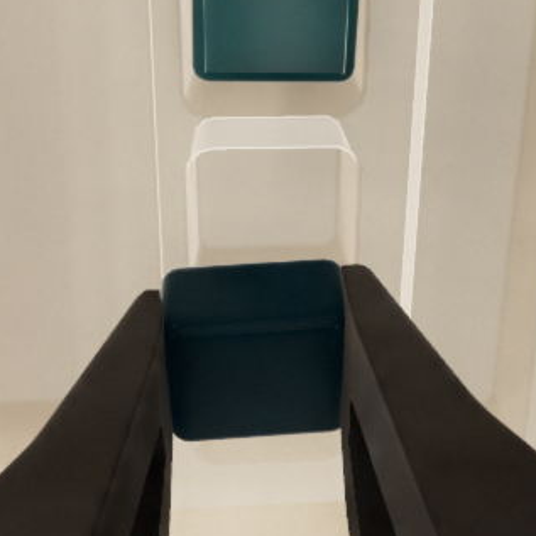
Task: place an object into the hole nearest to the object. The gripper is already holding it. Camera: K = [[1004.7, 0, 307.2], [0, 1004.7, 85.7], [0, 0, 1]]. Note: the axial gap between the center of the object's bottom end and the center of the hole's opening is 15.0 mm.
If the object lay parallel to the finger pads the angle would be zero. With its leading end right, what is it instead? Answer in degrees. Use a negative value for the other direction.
-1
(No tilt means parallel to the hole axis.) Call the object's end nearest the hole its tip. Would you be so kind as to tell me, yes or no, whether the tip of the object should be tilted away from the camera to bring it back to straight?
Yes
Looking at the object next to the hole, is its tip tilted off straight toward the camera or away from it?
Its tip is tilted off toward the camera.
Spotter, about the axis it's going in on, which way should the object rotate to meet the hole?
Clockwise
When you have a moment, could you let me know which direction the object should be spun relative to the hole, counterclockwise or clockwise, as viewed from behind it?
Clockwise
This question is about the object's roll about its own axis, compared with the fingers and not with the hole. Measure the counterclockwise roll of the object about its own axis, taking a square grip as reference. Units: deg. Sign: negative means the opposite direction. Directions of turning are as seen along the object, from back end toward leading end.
+1
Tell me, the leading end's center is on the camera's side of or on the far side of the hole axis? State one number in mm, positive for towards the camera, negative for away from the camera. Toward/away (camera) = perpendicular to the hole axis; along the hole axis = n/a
-2.6
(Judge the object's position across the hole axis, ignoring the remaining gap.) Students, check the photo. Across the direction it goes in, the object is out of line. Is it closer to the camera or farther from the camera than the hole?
Farther
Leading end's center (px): (255, 317)
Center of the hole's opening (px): (272, 229)
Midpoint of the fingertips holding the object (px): (254, 317)
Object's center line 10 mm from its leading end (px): (258, 387)
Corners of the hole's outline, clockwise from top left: (184, 151), (361, 148), (354, 300), (188, 305)
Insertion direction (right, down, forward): [-0.08, -0.40, 0.91]
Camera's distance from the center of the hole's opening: 13.2 cm
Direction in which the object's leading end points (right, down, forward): [-0.08, -0.57, 0.82]
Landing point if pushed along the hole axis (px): (251, 248)
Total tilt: 11°
